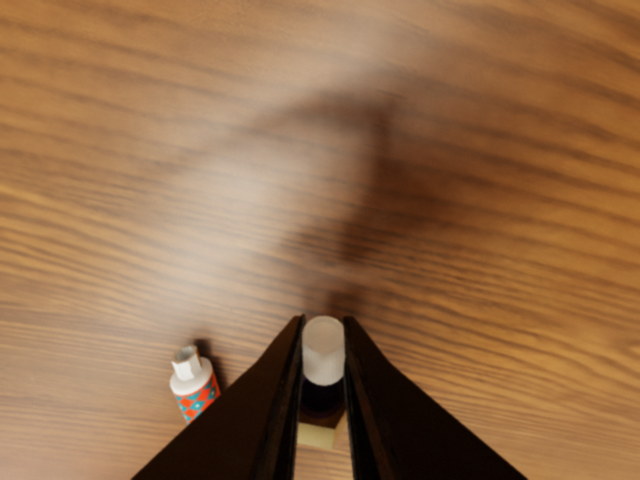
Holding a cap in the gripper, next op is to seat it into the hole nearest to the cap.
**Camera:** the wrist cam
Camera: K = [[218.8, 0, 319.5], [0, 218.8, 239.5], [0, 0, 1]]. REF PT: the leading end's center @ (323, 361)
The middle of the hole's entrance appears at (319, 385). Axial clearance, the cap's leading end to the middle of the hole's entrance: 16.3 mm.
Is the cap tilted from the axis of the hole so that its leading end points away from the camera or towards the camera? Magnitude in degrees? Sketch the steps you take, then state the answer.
If it were straight, the cap would be seen about 26° from end-on
It's seen about 31° from end-on
Its rear end leans 31 - 26 = 5° away from the camera, so its leading end points towards the camera
Answer: 5° towards

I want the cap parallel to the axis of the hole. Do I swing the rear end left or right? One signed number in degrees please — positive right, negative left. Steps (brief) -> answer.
Leading end at (323, 361)
10 mm back along its center line: (324, 346)
If it were straight, that would be at (324, 348)
The difference has a component of 0.3 px left
At about 2.73 px/mm, that's 0.3 / 2.73 = 0.1 mm
Its rear end leans asin(0.1 / 10) = 1° that way, so its leading end points right
Answer: 1

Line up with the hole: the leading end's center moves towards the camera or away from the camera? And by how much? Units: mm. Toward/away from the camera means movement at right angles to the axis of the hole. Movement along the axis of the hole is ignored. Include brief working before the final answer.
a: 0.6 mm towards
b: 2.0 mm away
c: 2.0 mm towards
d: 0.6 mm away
Leading end at (323, 361), hole at (319, 385)
Gap along the axis ≈ 16.3 mm
Pushed straight in, it lands at (323, 380)
Its miss has a component of 5.2 px away from the camera
Scale that way ≈ 2.57 px/mm
Offset = 5.2 / 2.57 = 2.0 mm
Answer: c

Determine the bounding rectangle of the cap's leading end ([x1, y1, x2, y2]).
[300, 341, 346, 386]

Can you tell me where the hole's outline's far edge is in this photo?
(320, 363)

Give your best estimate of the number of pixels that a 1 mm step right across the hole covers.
2.3

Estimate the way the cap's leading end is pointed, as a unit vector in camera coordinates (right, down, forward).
[0.00, 0.86, 0.50]

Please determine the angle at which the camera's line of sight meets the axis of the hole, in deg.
21

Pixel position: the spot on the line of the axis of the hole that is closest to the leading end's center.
(319, 367)

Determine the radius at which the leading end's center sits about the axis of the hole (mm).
2.5
